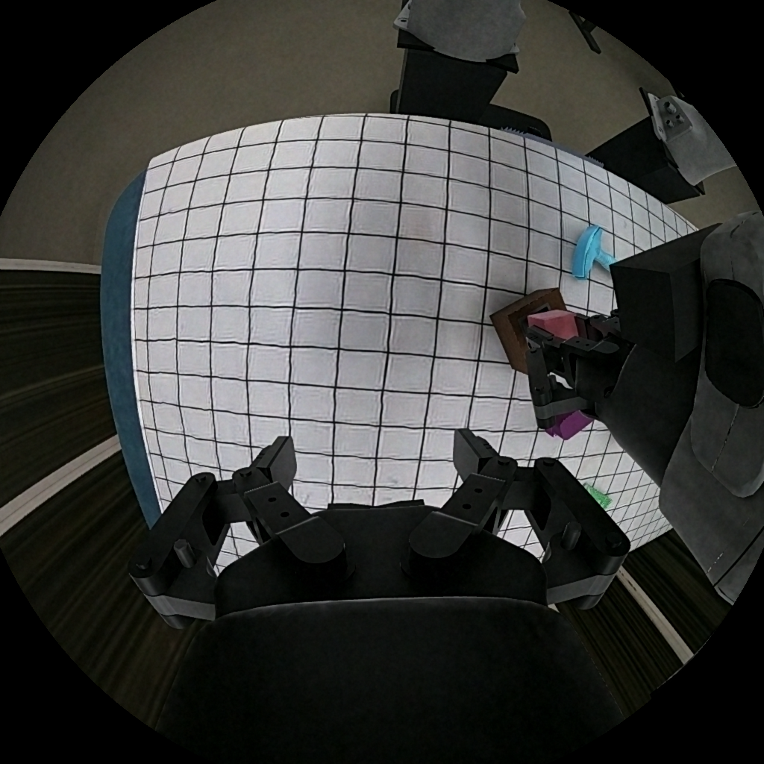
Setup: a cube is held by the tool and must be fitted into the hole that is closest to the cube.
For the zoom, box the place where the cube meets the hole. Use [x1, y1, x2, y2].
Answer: [490, 280, 590, 380]
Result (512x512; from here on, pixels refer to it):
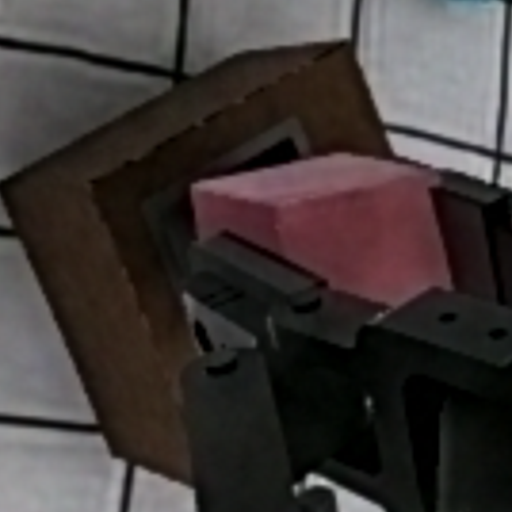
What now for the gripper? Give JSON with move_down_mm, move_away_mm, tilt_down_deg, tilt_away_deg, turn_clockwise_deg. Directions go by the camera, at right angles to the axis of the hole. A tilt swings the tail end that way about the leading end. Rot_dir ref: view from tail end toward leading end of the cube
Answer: {"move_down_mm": 0.0, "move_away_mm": 2.3, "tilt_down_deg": -5, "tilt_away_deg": 6, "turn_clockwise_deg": -14}
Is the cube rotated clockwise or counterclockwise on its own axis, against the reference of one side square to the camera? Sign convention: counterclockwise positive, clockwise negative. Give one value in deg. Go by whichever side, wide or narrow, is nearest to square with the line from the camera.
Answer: 26
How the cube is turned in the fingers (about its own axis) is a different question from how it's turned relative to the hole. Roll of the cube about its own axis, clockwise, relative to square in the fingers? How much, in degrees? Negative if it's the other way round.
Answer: 10
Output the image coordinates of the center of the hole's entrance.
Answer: [258, 252]
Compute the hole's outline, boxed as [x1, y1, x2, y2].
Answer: [157, 134, 350, 373]
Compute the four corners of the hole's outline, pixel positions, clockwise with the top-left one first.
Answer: [157, 211], [291, 134], [350, 292], [221, 373]
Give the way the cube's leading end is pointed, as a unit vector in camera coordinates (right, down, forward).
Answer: [0.06, -0.31, 0.95]
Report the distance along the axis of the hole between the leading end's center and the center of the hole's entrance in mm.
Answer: 10.7 mm
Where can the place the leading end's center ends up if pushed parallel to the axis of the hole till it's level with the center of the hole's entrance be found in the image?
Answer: [248, 252]
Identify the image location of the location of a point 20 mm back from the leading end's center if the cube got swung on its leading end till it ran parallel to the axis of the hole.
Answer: [344, 262]
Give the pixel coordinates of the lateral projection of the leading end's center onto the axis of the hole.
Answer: [290, 256]
